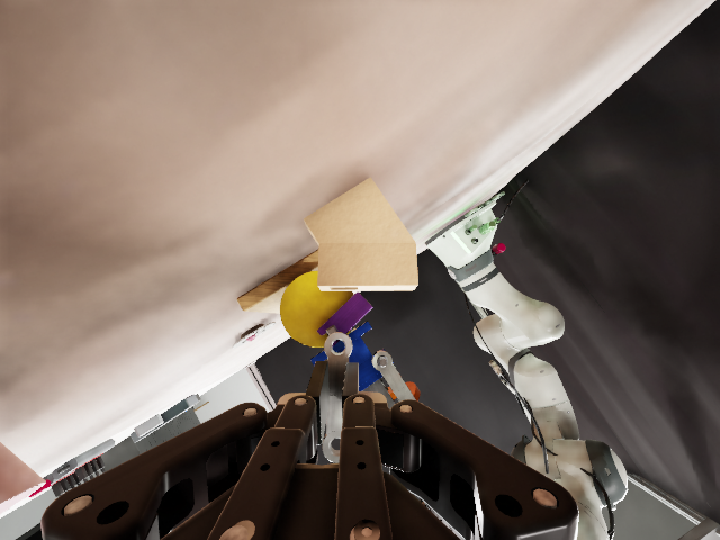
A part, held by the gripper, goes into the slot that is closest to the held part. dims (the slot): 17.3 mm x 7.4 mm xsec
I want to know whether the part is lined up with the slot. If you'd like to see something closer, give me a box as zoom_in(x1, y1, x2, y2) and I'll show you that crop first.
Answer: zoom_in(230, 220, 460, 450)
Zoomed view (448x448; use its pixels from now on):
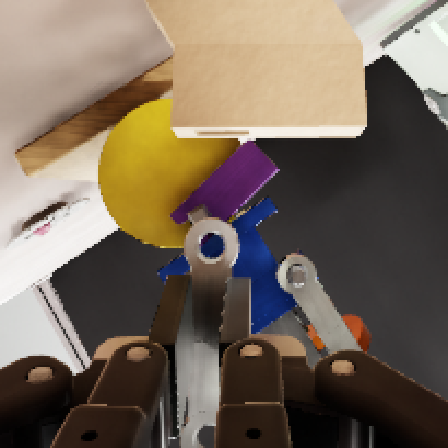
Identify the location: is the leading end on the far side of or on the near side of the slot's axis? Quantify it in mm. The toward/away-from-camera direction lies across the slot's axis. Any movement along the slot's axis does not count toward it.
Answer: Can't tell exactly from this view: probably between 15.0 mm to the near side and 2.0 mm to the near side. I'd look again from closer, or from another side.
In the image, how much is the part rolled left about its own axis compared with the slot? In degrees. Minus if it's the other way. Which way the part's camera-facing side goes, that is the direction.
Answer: -0.7
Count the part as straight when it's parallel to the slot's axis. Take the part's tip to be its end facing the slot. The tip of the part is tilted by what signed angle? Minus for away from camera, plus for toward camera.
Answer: +5.8°
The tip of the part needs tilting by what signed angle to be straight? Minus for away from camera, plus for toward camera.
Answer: -5.8°
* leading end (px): (212, 218)
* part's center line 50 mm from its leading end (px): (210, 400)
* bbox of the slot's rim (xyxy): [194, 130, 249, 135]
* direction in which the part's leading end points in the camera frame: [0.00, -0.98, 0.18]
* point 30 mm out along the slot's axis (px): (221, 229)
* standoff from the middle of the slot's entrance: 26.7 mm
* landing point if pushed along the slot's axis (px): (213, 130)
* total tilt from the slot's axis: 5.9 degrees
